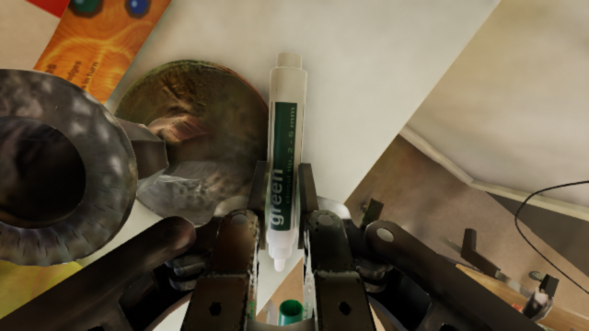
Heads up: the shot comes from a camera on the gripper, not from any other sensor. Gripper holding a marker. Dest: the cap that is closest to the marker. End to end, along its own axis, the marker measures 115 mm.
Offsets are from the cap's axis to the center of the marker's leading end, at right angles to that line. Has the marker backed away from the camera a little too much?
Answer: No
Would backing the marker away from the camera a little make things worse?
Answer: No
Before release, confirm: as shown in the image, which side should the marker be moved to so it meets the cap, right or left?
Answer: Right
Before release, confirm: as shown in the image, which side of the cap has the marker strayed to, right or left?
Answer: Left
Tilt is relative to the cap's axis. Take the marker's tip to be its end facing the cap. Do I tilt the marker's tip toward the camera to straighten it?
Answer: Yes.
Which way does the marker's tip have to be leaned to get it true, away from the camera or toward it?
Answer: Toward
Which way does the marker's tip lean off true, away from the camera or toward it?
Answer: Away
